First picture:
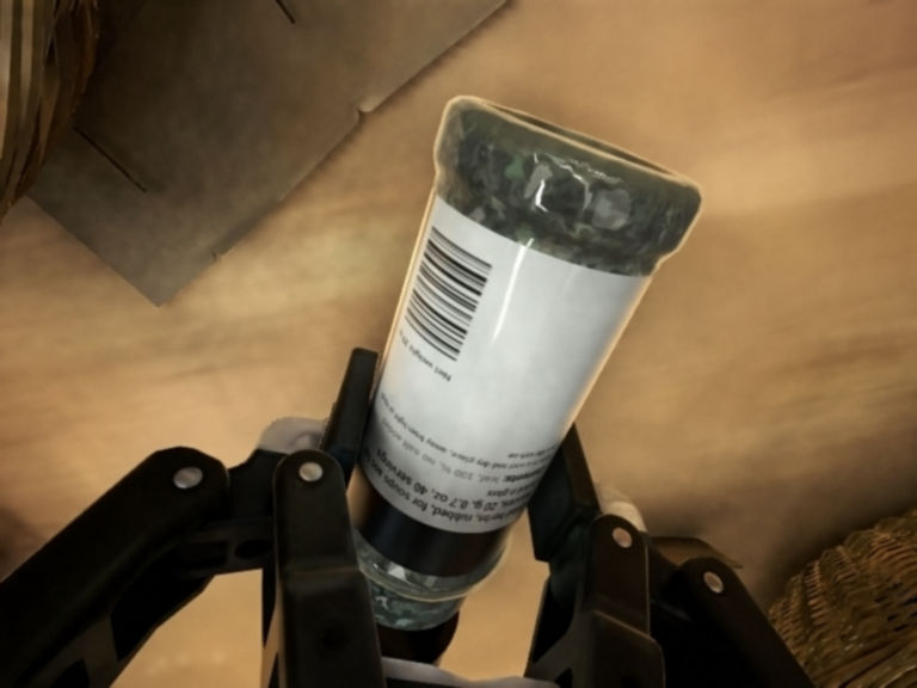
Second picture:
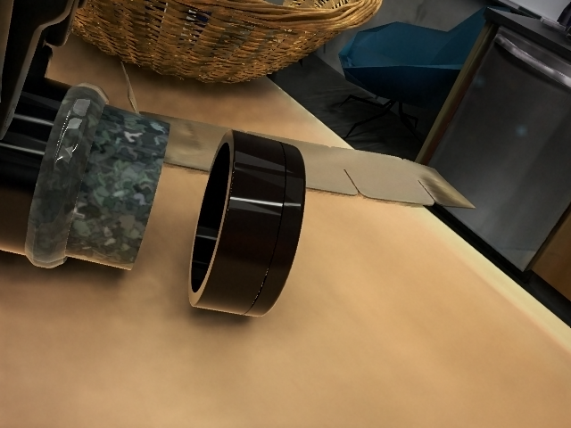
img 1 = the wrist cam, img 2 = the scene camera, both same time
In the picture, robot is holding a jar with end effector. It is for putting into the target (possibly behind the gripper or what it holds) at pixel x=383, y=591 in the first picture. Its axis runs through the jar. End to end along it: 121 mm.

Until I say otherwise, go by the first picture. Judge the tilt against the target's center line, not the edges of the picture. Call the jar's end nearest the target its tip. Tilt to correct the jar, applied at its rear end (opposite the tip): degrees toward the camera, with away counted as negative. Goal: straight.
-2°
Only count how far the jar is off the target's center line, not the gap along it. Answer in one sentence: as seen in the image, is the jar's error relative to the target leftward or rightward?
Its error is rightward.
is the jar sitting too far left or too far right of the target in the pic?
too far right
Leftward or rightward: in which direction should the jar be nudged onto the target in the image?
Leftward
